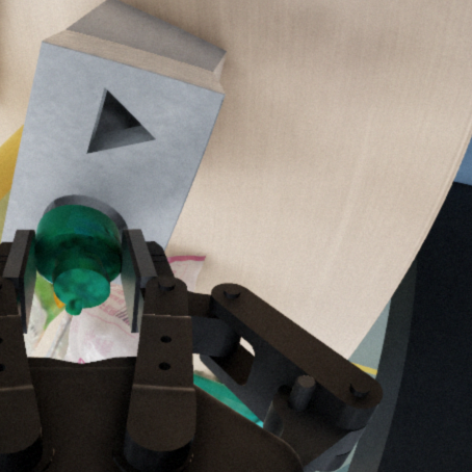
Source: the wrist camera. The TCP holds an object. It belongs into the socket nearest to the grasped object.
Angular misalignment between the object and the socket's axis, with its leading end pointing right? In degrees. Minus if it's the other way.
-11.8
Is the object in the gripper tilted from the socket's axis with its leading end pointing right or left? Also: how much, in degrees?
Left, 11.8°
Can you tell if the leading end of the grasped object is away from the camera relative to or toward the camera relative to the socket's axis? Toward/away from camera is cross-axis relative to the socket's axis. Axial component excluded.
Toward
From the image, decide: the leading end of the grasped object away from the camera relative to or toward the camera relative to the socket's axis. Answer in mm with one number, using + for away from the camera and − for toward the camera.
-4.8
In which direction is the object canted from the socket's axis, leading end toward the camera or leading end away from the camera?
Away
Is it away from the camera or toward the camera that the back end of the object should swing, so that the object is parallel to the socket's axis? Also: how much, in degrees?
Away, 5.5°
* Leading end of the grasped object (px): (78, 236)
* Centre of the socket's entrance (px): (85, 229)
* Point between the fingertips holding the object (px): (78, 259)
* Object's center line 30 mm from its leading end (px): (81, 278)
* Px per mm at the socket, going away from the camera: 1.8
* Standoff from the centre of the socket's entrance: 13.9 mm
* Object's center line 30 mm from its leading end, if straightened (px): (62, 280)
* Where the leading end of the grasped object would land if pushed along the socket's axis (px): (84, 219)
